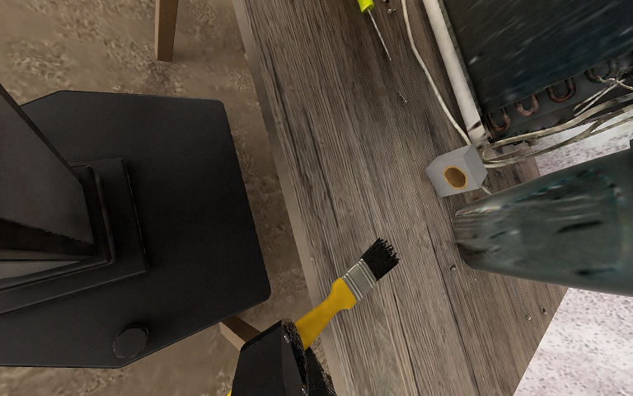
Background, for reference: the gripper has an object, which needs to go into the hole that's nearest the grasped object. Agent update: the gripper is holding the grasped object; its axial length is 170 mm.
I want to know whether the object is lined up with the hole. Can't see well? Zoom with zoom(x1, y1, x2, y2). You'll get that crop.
zoom(220, 86, 530, 396)
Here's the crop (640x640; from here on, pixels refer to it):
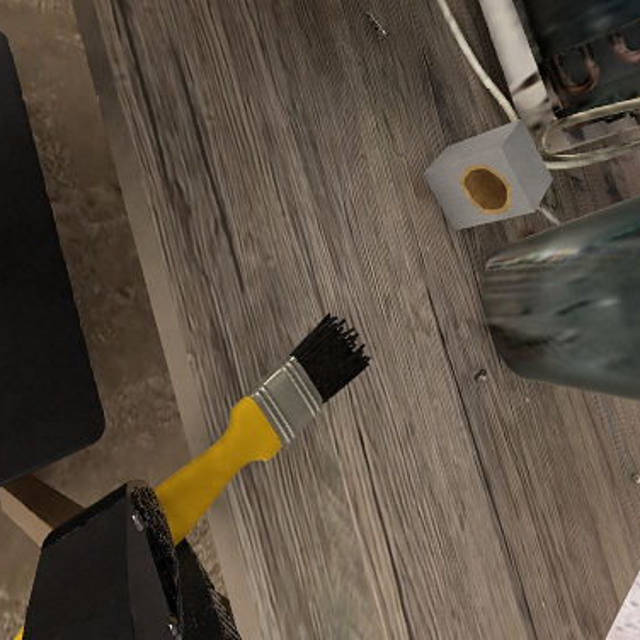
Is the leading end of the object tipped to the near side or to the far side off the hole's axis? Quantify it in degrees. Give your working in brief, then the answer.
Leading end at [349, 337]
50 mm back along its center line: [275, 409]
If it were straight, that would be at [290, 415]
The difference has a component of 6.6 px to the far side
At about 1.17 px/mm, that's 6.6 / 1.17 = 5.6 mm
Its rear end leans asin(5.6 / 50) = 6° that way, so its leading end points to the near side
=> near side, 6°
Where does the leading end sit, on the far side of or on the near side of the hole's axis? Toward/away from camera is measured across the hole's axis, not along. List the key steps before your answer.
Leading end at [349, 337], hole at [486, 189]
Gap along the axis ≈ 176.0 mm
Pushed straight in, it lands at [478, 169]
Its miss has a component of 13.3 px to the near side
Scale that way ≈ 1.4 px/mm
Offset = 13.3 / 1.4 = 9.5 mm
=> near side
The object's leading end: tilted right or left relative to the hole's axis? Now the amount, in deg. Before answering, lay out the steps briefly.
Leading end at [349, 337]
50 mm back along its center line: [275, 409]
If it were straight, that would be at [290, 415]
The difference has a component of 15.6 px left
At about 2.61 px/mm, that's 15.6 / 2.61 = 6.0 mm
Its rear end leans asin(6.0 / 50) = 7° that way, so its leading end points right
=> right, 7°
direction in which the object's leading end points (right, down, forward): [0.74, -0.51, 0.44]
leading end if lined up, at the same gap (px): [363, 362]
